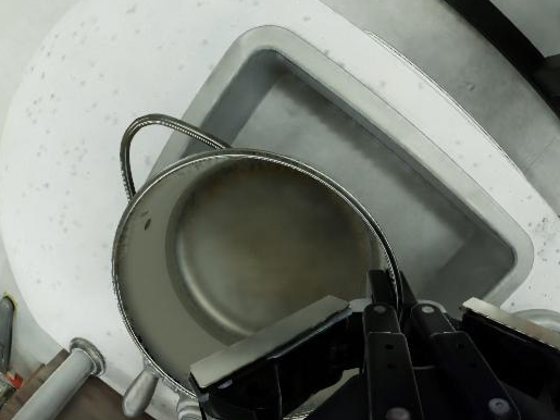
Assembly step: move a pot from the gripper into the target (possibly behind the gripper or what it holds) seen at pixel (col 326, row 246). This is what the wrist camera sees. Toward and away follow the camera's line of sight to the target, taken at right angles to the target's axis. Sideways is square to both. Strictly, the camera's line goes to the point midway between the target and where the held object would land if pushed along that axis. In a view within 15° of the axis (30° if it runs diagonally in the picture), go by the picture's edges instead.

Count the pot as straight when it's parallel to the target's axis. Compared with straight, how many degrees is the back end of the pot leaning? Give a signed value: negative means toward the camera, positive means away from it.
-1.5°
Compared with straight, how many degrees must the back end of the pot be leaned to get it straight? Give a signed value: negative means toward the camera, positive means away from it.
+1.5°
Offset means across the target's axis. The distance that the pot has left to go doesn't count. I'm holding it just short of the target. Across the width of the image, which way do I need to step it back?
To the right.
